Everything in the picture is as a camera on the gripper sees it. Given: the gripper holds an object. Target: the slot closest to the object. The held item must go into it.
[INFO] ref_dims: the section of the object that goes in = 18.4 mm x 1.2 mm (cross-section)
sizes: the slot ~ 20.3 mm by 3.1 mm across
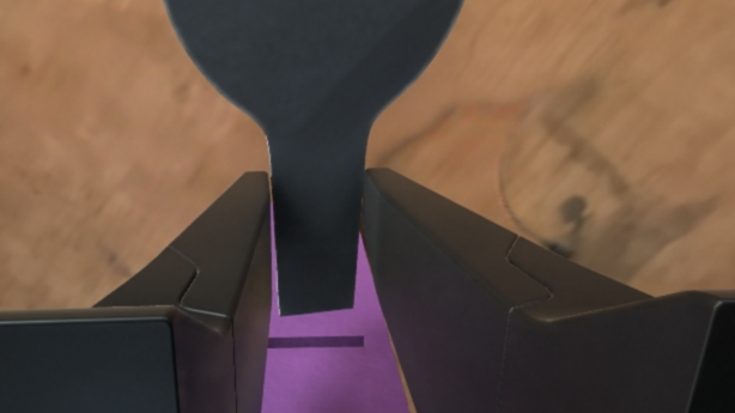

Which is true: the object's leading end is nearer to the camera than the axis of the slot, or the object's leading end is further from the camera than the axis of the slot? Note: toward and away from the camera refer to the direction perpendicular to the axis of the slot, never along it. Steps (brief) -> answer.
Leading end at [316, 310], slot at [314, 342]
Gap along the axis ≈ 12.3 mm
Pushed straight in, it lands at [316, 364]
Its miss has a component of 22.5 px nearer to the camera
Scale that way ≈ 3.6 px/mm
Offset = 22.5 / 3.6 = 6.2 mm
Answer: Nearer

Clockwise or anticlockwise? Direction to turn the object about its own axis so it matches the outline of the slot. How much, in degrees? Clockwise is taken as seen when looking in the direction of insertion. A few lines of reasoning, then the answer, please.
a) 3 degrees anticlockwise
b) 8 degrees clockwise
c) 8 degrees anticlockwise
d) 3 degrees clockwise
Across its leading end, its midline runs from [279, 314] to [352, 306]
Matched to the slot, that would run from [278, 311] to [353, 310]
So it's rolled about 8° anticlockwise
Answer: b

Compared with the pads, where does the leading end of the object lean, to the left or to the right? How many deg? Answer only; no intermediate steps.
0 degrees

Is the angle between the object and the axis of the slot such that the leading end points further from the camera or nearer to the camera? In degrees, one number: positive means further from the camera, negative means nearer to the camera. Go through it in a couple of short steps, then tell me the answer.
If it were straight, the object would be seen about 52° from end-on
It's seen about 52° from end-on
Its rear end leans 52 - 52 = 0°
Answer: 0

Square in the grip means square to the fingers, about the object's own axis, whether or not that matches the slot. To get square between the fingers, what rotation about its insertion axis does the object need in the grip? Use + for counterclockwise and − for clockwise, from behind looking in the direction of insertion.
-7°

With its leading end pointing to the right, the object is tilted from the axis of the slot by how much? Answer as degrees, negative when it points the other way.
0

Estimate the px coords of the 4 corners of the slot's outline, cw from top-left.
[263, 337], [364, 335], [366, 346], [263, 348]

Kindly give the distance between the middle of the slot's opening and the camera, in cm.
13.7 cm

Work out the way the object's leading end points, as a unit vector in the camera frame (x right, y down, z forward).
[0.03, 0.94, 0.34]

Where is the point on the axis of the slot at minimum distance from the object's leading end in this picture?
[314, 290]

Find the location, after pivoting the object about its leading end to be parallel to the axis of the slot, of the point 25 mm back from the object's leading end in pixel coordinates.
[316, 188]
